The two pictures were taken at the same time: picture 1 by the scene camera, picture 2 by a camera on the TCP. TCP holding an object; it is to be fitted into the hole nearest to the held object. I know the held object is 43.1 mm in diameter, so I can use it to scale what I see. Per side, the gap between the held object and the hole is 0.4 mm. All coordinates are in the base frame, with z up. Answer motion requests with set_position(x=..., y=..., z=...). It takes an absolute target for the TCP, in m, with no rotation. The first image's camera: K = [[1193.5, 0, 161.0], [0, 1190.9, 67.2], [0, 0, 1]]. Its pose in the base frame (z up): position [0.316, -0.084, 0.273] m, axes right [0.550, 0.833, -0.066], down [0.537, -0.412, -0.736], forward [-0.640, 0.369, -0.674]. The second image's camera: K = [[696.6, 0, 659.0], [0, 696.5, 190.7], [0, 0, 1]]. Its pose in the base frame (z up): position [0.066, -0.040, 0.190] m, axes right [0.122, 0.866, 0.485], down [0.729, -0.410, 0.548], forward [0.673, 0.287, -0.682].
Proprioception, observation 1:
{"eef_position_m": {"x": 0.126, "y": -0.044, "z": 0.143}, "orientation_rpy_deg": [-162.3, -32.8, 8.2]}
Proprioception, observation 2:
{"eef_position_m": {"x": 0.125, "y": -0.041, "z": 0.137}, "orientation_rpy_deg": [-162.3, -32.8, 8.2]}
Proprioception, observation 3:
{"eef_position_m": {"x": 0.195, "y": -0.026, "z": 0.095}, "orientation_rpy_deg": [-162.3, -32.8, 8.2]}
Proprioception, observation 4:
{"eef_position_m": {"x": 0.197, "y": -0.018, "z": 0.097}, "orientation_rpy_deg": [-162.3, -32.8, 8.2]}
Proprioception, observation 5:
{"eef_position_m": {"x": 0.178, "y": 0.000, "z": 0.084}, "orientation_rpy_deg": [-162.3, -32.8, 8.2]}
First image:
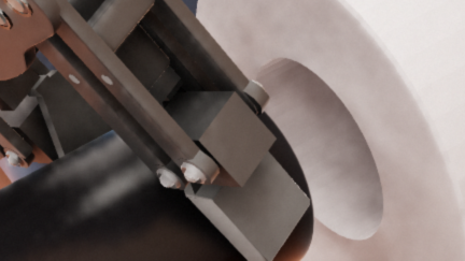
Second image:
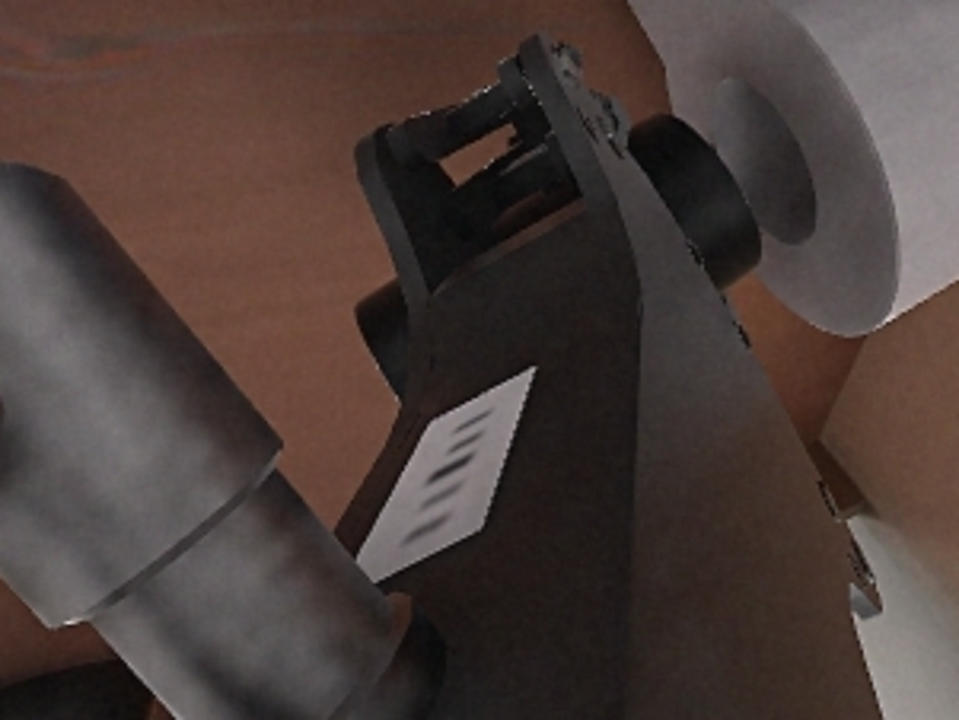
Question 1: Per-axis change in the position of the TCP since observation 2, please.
{"x": 0.053, "y": 0.041, "z": -0.053}
